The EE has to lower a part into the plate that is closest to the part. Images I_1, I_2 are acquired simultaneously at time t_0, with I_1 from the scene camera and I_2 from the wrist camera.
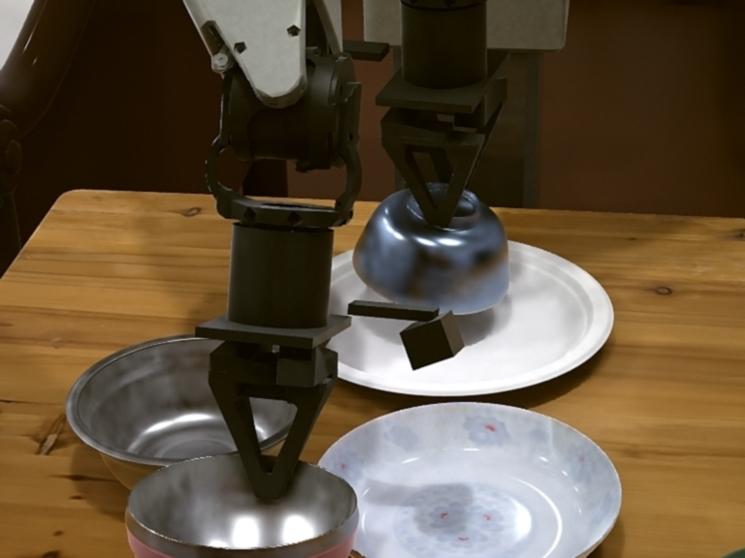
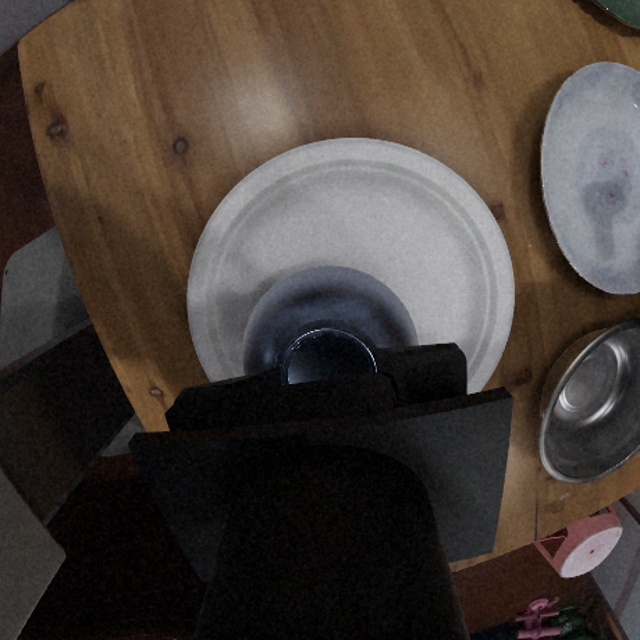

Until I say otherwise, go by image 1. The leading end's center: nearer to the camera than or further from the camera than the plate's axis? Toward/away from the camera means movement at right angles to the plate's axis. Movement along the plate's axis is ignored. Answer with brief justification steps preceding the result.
Image 1: leading end at [430, 271], plate at [447, 308]
Image 2: leading end at [330, 354], plate at [356, 315]
Let g be the gap along the axis, d the offset away from image 1's camera, and s the offset to the right in image 1
s ≈ -11.7 mm
In image 1 it looks 26.6 mm out along the axis: 0.87 g + 0.49 d = 26.6
In image 2 it looks -22.0 mm across the axis (right is positive): -0.98 d - 0.18 s = -22.0
Solving: g = 16.7 mm, d = 24.6 mm
Answer: Further
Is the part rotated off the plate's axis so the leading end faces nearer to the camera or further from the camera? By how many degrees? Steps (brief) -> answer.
If it were straight, the part would be seen about 62° from end-on
It's seen about 59° from end-on
Its tail end leans 62 - 59 = 3° nearer to the camera, so its leading end points further from the camera
Answer: Further, 3°
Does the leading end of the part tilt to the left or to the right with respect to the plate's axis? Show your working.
Leading end at [430, 271]
30 mm back along its center line: [438, 236]
If it were straight, that would be at [430, 234]
The difference has a component of 8.1 px to the right
At about 1.42 px/mm, that's 8.1 / 1.42 = 5.7 mm
Its tail end leans asin(5.7 / 30) = 11° that way, so its leading end points to the left
Answer: Left
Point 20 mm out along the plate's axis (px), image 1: [447, 283]
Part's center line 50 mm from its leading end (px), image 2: [328, 372]
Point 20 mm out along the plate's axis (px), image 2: [358, 324]
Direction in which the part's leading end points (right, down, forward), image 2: [0.03, -0.05, 1.00]
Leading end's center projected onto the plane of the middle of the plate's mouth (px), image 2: [330, 344]
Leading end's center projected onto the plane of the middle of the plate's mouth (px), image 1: [430, 292]
